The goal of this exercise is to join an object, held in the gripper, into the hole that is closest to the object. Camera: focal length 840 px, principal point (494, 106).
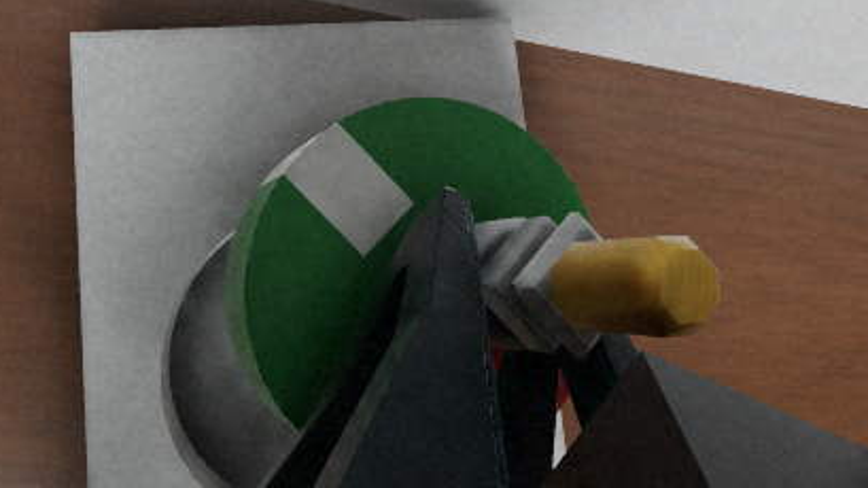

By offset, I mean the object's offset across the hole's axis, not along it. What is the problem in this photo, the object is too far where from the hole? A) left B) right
B
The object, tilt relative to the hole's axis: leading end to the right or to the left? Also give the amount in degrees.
8° left
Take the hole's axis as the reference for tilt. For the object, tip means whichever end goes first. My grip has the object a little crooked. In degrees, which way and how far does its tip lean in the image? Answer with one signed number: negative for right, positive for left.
8°
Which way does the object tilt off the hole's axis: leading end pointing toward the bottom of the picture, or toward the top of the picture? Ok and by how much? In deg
0°
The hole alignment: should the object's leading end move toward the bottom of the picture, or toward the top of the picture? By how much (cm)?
1.77 cm down
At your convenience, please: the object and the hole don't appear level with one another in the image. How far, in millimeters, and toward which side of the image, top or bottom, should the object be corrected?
Toward the bottom, 17.7 mm
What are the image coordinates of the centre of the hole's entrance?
(335, 359)
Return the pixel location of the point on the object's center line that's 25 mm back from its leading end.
(433, 281)
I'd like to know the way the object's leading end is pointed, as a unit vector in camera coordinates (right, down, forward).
[-0.41, 0.18, 0.89]
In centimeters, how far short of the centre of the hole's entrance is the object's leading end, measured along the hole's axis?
Unclear from nearly end-on: roughly 0.70 to 2.90 cm. A look from the side would help.
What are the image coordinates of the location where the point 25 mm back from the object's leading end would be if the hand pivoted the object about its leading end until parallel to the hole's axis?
(416, 282)
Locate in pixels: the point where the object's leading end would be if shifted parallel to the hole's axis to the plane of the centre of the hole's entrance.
(383, 280)
